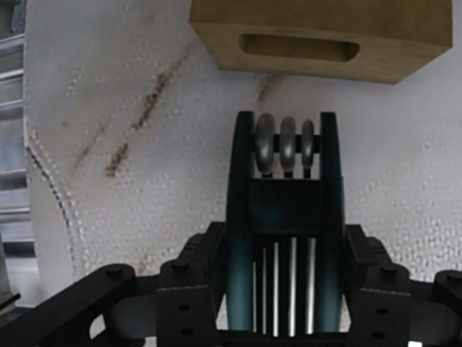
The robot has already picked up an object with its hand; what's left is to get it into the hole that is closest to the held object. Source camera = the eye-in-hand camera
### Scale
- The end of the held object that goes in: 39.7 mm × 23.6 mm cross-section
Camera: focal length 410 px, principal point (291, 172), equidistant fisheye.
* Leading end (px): (287, 111)
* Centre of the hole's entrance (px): (298, 48)
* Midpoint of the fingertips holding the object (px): (285, 252)
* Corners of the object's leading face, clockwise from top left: (236, 109), (337, 110), (334, 114), (240, 112)
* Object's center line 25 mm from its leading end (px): (285, 182)
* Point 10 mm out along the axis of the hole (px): (296, 73)
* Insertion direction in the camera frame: [0.07, -1.00, -0.02]
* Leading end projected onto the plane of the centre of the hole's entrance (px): (292, 40)
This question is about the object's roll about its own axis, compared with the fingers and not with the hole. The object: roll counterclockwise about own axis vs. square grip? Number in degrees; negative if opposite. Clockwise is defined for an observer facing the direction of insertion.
2
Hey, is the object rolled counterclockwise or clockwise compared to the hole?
Counterclockwise
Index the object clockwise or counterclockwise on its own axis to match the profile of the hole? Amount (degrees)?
3° clockwise
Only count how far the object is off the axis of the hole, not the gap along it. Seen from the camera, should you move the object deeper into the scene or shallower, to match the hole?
Deeper
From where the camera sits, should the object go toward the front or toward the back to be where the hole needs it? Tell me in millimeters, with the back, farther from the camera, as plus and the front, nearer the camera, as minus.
+9.3 mm
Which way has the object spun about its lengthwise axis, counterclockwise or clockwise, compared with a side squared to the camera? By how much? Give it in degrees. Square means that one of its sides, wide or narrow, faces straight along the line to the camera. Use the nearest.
2° counterclockwise
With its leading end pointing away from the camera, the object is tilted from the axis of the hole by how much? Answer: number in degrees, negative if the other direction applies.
0
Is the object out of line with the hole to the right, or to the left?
left
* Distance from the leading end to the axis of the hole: 9.6 mm
